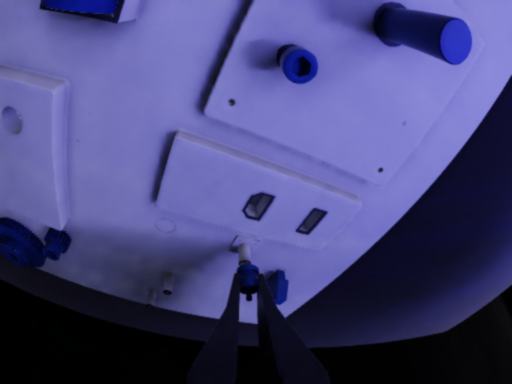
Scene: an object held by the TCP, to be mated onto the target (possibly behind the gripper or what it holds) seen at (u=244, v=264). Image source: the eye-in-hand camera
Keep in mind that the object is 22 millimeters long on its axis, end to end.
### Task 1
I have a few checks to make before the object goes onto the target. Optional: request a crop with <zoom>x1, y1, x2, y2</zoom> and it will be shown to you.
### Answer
<zoom>190, 220, 290, 320</zoom>
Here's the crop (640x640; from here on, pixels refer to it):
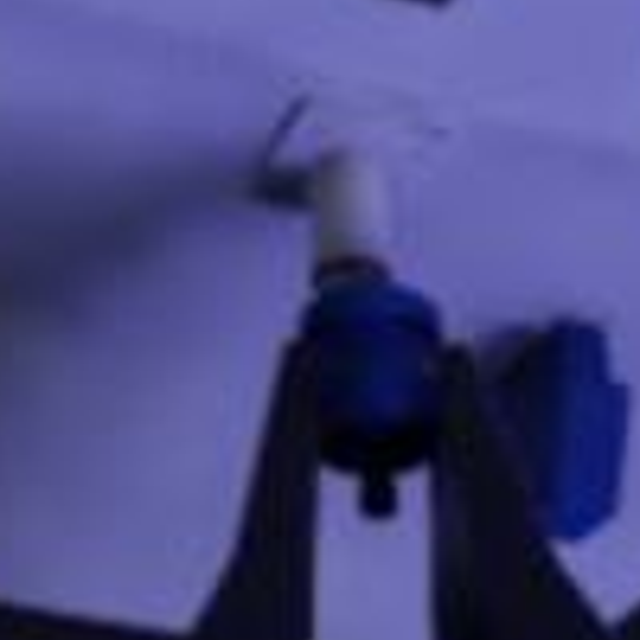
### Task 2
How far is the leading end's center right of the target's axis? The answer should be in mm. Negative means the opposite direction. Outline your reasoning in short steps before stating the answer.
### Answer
Leading end at (369, 319), target at (350, 282)
Gap along the axis ≈ 7.2 mm
Pushed straight on, it lands at (366, 261)
Its miss has a component of 17.0 px right
Scale that way ≈ 9.58 px/mm
Offset = 17.0 / 9.58 = 1.8 mm
=> +1.8
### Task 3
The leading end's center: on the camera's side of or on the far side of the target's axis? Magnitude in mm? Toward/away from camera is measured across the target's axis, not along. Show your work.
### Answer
Leading end at (369, 319), target at (350, 282)
Gap along the axis ≈ 7.2 mm
Pushed straight on, it lands at (366, 261)
Its miss has a component of 19.8 px towards the camera
Scale that way ≈ 5.34 px/mm
Offset = 19.8 / 5.34 = 3.7 mm
=> Camera's side, 3.7 mm
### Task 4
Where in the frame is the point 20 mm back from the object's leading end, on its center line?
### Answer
(375, 494)
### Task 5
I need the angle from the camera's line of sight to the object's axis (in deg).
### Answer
57°
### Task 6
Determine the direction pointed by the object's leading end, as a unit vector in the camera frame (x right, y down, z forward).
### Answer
[-0.05, -0.64, 0.77]
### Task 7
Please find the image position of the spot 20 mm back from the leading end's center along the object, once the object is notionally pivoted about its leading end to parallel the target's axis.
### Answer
(378, 494)
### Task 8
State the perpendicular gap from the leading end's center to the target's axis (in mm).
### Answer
4.1 mm
